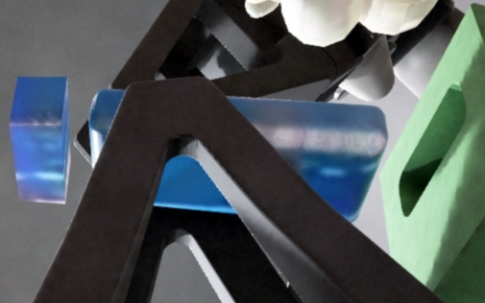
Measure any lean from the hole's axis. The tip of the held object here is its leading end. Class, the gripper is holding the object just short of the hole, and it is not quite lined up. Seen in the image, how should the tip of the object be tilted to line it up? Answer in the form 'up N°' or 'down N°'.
down 10°
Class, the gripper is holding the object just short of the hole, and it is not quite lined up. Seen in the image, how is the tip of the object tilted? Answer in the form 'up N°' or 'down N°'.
up 10°
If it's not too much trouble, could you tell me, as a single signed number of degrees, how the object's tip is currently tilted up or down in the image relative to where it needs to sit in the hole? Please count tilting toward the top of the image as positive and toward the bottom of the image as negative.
+10°
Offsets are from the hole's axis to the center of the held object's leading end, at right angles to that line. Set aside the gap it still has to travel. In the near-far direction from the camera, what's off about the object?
It's too near the camera.
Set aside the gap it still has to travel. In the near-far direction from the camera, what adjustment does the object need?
Move it farther from the camera.
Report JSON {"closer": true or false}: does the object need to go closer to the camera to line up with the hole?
{"closer": false}
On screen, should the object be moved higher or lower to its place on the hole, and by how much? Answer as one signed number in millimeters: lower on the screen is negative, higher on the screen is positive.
+5.4 mm
